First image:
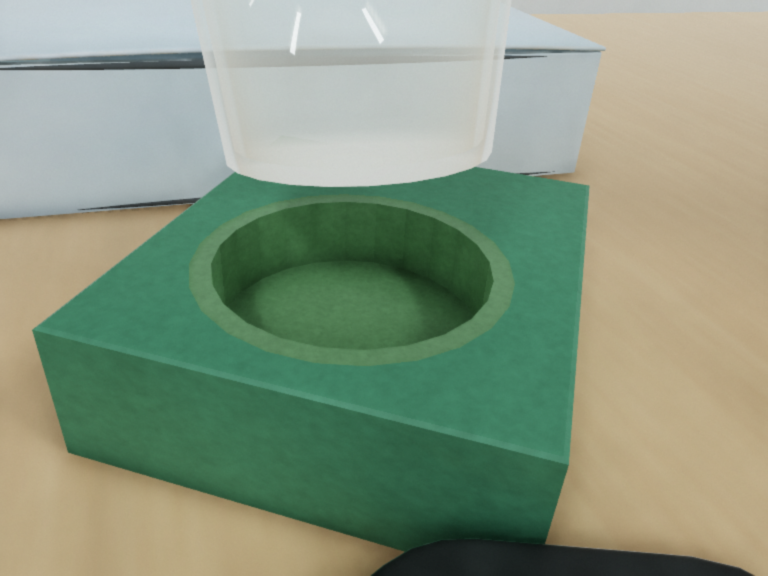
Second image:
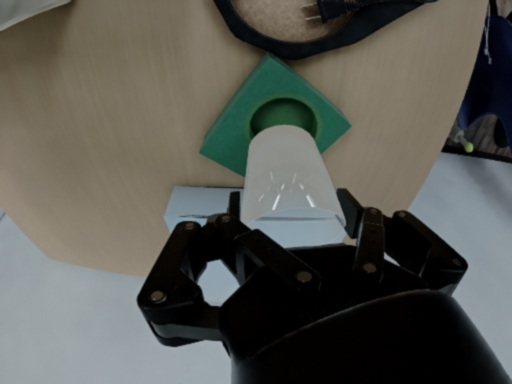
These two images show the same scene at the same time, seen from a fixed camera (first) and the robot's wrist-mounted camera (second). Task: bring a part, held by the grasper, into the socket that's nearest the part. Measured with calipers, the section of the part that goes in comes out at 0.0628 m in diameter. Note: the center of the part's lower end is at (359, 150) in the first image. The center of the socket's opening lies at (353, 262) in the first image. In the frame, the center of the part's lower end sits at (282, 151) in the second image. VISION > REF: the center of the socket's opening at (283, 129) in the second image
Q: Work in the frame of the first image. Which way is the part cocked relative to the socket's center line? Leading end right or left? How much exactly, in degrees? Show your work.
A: Leading end at (359, 150)
30 mm back along its center line: (352, 8)
If it were straight, that would be at (364, 11)
The difference has a component of 11.6 px left
At about 4.84 px/mm, that's 11.6 / 4.84 = 2.4 mm
Its tail end leans asin(2.4 / 30) = 5° that way, so its leading end points right
Answer: 5 deg right
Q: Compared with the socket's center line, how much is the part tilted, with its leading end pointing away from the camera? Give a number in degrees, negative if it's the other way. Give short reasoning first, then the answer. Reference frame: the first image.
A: If it were straight, the part would be seen about 69° from end-on
It's seen about 77° from end-on
Its tail end leans 77 - 69 = 8° farther from the camera, so its leading end points closer to the camera
Answer: -8
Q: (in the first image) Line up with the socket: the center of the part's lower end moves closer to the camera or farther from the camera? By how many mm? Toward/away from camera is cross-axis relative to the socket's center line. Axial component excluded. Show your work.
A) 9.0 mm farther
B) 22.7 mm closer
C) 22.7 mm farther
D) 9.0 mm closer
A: The first image: leading end at (359, 150), socket at (353, 262)
The second image: leading end at (282, 151), socket at (283, 129)
Let g be the gap along the axis, d the offset away from the first image's camera, and s the offset to the right in the first image
s ≈ 0.3 mm
In the first image it looks 25.6 mm out along the axis: 0.86 g + 0.51 d = 25.6
In the second image it looks -5.1 mm across the axis (right is positive): -0.54 d - 0.84 s = -5.1
Solving: g = 24.4 mm, d = 9.0 mm
Answer: D
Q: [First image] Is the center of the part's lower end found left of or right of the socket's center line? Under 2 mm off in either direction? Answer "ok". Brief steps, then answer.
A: Leading end at (359, 150), socket at (353, 262)
Gap along the axis ≈ 24.5 mm
Pushed straight in, it lands at (355, 244)
Its miss has a component of 1.2 px right
Scale that way ≈ 4.11 px/mm
Offset = 1.2 / 4.11 = 0.3 mm
Answer: ok
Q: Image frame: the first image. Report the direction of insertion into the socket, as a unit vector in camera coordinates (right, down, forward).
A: [-0.06, 0.84, 0.54]
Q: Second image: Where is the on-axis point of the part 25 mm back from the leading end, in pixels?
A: (285, 172)
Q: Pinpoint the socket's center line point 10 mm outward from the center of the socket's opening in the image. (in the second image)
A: (284, 134)
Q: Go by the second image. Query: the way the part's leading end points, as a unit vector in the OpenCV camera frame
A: [-0.03, -0.82, 0.58]
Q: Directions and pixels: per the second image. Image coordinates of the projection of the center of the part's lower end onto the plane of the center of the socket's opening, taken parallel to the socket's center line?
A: (279, 137)
